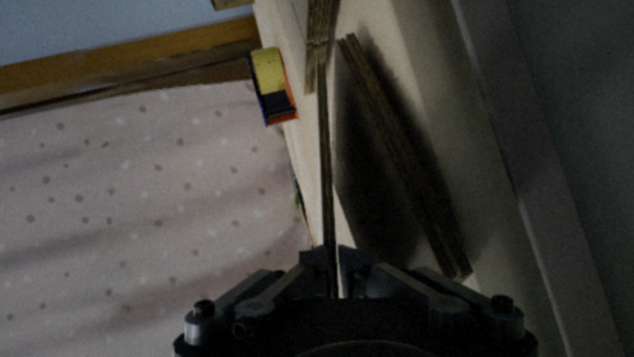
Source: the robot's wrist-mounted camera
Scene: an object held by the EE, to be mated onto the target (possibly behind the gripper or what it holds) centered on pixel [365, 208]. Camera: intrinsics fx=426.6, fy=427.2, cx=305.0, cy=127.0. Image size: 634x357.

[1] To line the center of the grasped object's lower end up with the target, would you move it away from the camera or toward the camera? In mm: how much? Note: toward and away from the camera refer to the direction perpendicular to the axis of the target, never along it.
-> Hard to tell from this view: somewhere between 2 mm away and 22 mm away. I'd look again from closer, or from another side.
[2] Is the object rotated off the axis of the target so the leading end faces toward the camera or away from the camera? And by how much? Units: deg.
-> toward, 5°
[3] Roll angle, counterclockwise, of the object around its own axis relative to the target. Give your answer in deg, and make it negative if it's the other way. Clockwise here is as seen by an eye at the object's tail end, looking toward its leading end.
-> 3
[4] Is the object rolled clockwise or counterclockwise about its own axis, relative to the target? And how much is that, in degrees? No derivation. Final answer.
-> counterclockwise, 3°
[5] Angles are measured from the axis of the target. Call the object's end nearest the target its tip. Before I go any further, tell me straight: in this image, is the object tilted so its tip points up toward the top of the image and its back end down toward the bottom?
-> No
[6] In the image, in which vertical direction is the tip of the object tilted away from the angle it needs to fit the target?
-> Down
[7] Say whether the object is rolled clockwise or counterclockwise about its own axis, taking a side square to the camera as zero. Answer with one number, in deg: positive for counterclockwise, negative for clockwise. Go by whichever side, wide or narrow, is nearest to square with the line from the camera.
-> 22
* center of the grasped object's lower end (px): [328, 242]
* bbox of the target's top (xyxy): [329, 38, 445, 343]
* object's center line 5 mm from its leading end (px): [322, 243]
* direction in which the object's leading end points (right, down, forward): [1.00, -0.02, -0.01]
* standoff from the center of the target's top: 37 mm
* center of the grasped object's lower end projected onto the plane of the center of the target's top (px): [374, 229]
